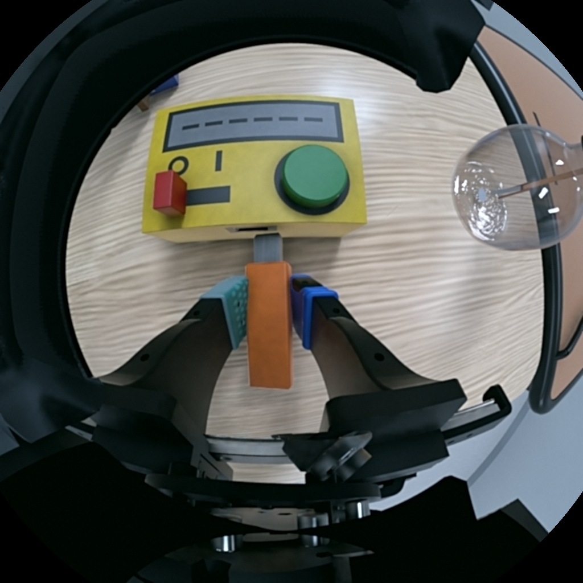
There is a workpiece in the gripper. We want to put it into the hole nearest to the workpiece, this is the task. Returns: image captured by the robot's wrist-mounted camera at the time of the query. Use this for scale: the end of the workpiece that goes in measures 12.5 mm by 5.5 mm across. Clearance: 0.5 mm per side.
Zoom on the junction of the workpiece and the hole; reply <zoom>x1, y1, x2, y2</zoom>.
<zoom>220, 210, 340, 330</zoom>
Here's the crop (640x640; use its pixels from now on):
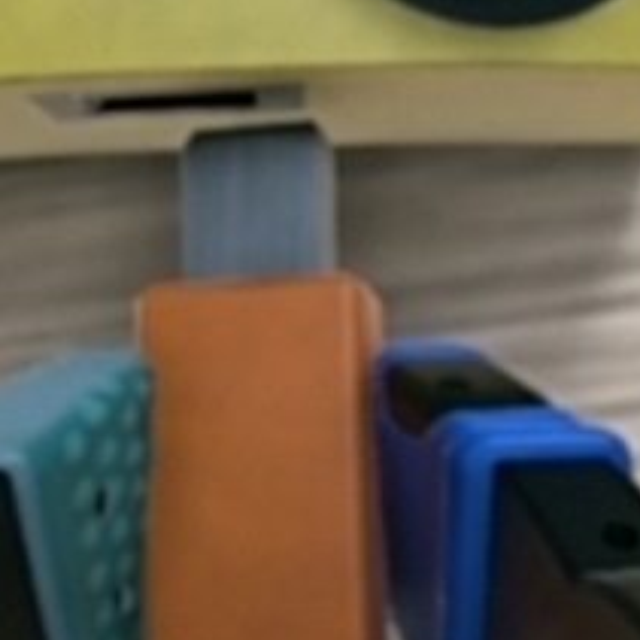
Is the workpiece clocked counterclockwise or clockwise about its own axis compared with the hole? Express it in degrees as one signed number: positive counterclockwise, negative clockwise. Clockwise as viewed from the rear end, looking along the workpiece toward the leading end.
14
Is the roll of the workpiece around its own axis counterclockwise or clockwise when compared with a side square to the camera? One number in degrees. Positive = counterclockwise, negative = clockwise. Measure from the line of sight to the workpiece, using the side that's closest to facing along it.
16
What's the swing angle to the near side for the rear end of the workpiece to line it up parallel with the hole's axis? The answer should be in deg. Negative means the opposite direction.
-7
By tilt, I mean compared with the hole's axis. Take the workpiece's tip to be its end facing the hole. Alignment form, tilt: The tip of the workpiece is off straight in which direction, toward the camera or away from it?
The tip is off straight by 7° away from the camera.
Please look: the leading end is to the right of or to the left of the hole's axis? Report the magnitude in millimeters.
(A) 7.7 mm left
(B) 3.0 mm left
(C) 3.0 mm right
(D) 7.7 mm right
D
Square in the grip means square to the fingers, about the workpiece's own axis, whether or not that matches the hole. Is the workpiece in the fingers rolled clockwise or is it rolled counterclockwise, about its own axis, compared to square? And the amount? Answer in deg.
12° counterclockwise
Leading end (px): (258, 129)
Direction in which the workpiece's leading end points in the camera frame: [-0.02, -1.00, 0.04]
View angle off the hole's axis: 80°
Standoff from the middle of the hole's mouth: 3.0 mm
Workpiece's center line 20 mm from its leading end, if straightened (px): (263, 354)
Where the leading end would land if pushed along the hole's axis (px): (257, 96)
